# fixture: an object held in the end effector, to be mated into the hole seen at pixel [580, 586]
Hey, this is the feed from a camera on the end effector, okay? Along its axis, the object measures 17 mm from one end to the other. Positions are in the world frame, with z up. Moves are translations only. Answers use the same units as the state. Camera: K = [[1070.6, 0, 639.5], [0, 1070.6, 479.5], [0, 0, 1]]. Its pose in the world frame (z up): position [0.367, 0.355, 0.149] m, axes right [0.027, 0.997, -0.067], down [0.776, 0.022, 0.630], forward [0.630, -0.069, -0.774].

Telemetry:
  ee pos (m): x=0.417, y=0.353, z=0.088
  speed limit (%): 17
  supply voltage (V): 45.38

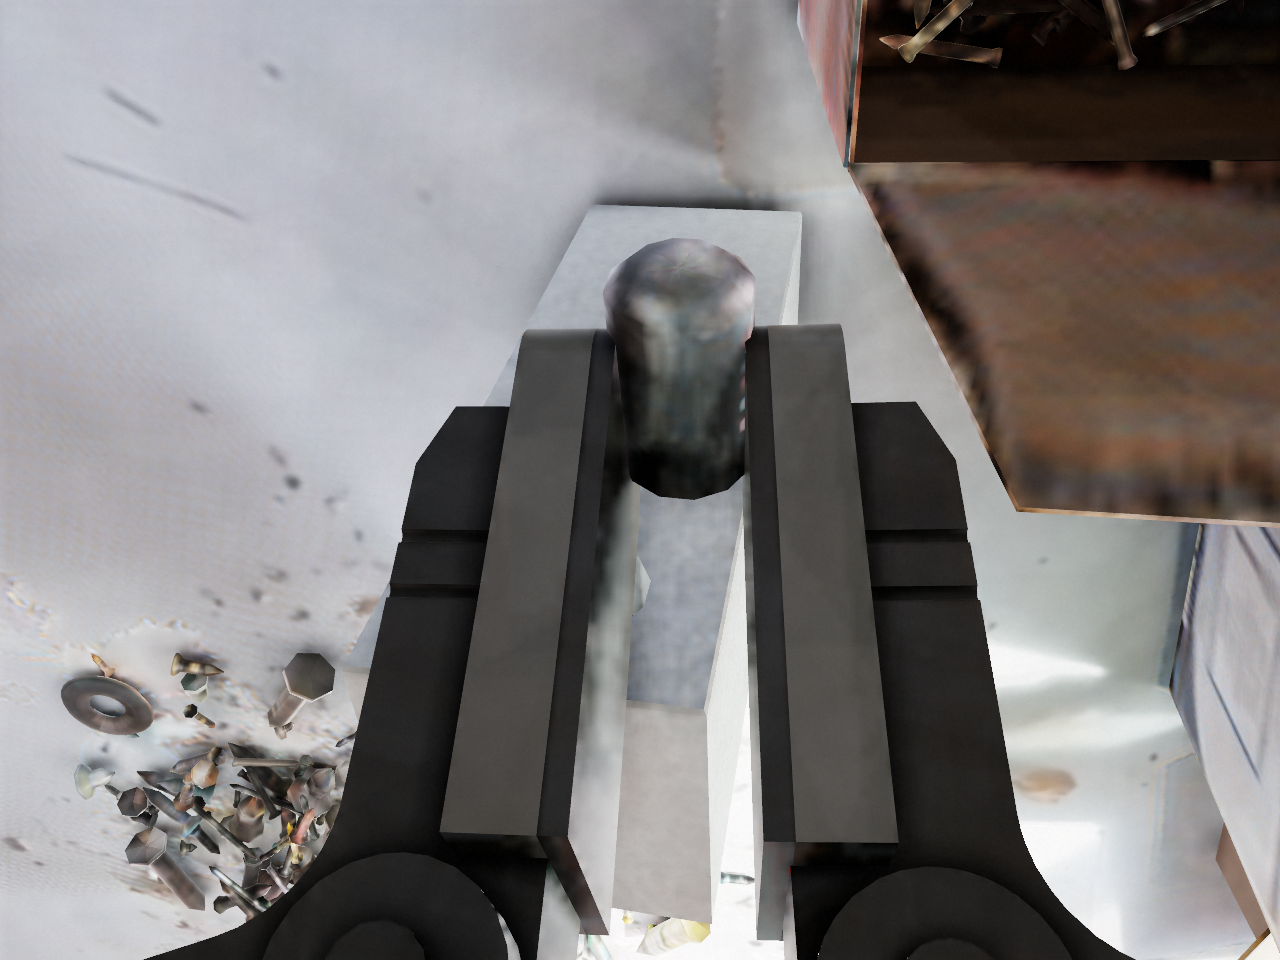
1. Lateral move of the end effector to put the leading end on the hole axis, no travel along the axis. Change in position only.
x=0.000, y=-0.010, z=-0.002
